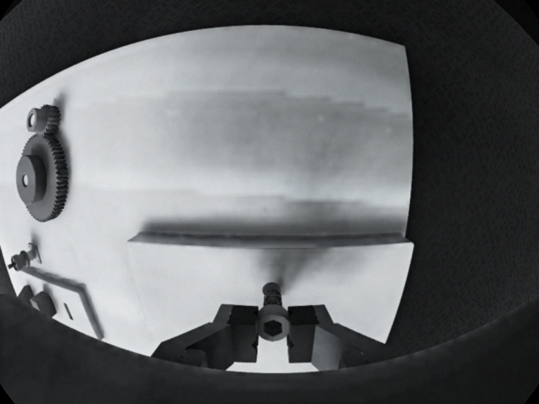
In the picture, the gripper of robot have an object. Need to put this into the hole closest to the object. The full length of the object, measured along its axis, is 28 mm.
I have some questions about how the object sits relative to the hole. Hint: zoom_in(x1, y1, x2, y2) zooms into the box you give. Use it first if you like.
zoom_in(220, 250, 320, 350)
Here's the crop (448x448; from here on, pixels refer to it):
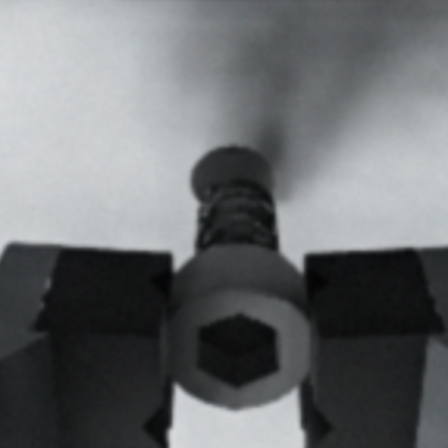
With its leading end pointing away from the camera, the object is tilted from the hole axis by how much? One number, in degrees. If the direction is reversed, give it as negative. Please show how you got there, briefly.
If it were straight, the object would be seen about 35° from end-on
It's seen about 25° from end-on
Its tail end leans 35 - 25 = 10° toward the camera, so its leading end points away from the camera
So: 10
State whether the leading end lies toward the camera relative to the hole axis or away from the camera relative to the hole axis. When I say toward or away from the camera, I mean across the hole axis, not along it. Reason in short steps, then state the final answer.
Leading end at x=236, y=210, hole at x=233, y=181
Gap along the axis ≈ 2.4 mm
Pushed straight in, it lands at x=236, y=198
Its miss has a component of 17.0 px away from the camera
Scale that way ≈ 7.47 px/mm
Offset = 17.0 / 7.47 = 2.3 mm
So: Away
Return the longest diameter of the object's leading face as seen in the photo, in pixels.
78 px
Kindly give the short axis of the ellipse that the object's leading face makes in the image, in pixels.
68 px
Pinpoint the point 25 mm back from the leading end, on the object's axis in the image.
x=238, y=331
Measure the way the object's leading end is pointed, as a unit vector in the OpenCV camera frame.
[0.01, -0.02, 1.00]
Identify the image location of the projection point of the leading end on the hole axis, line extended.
x=233, y=193
